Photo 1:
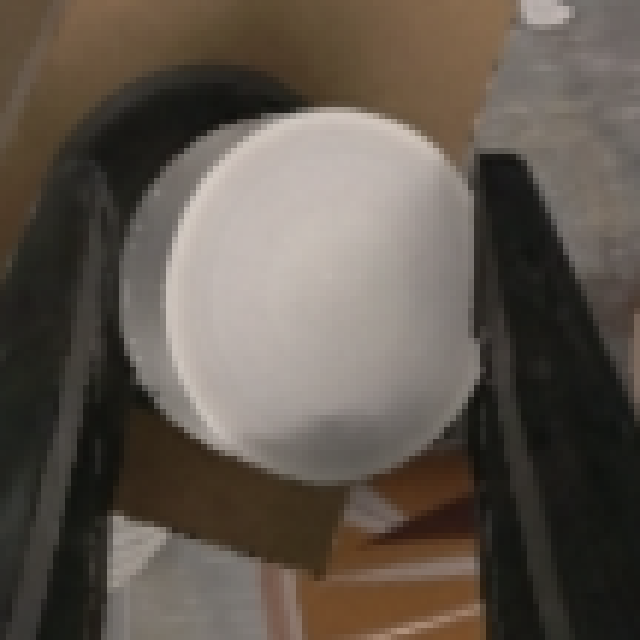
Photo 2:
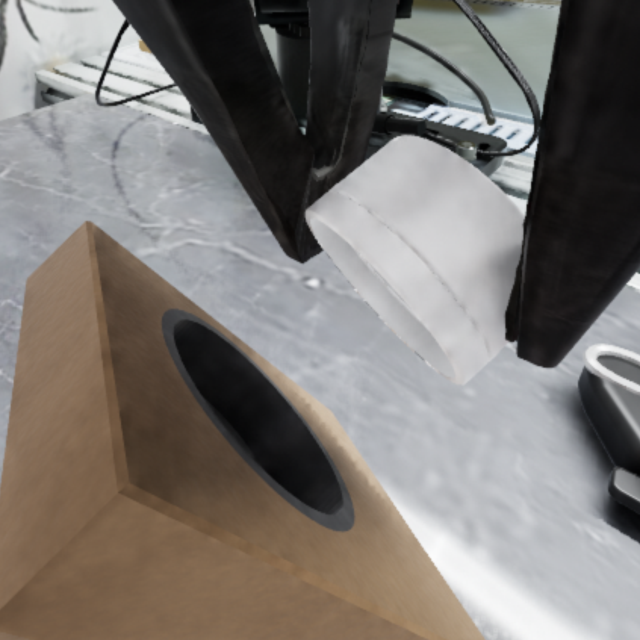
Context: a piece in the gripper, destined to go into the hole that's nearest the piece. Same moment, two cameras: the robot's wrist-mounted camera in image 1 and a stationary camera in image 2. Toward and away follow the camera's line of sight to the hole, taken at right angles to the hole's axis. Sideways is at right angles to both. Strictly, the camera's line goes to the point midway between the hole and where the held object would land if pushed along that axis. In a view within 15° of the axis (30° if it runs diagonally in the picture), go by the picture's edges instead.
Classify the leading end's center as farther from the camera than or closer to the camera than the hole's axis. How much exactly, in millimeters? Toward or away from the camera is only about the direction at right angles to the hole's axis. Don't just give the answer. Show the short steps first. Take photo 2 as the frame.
Photo 2: leading end at (376, 295), hole at (258, 406)
Photo 1: leading end at (278, 281), hole at (204, 235)
Let g be the gap along the axis, d the offset away from photo 2's camera, and s the offset downward in photo 2
s ≈ 0.7 mm
In photo 2 it looks 21.9 mm out along the axis: 0.97 g + 0.25 d = 21.9
In photo 1 it looks 8.3 mm out along the axis: 0.28 g - 0.74 d + 0.61 s = 8.3
Solving: g = 23.1 mm, d = -1.9 mm
=> 1.9 mm closer
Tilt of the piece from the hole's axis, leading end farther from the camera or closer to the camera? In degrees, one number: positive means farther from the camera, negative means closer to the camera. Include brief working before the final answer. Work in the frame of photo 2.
Leading end at (376, 295)
10 mm back along its center line: (429, 249)
If it were straight, that would be at (427, 245)
The difference has a component of 1.2 px farther from the camera
At about 1.27 px/mm, that's 1.2 / 1.27 = 0.9 mm
Its back end leans asin(0.9 / 10) = 5° that way, so its leading end points closer to the camera
=> -5
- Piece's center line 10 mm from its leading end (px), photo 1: (313, 285)
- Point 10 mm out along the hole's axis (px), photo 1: (227, 247)
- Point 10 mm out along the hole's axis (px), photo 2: (308, 357)
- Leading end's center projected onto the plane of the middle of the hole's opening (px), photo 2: (258, 413)
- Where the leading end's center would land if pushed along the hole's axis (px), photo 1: (216, 250)
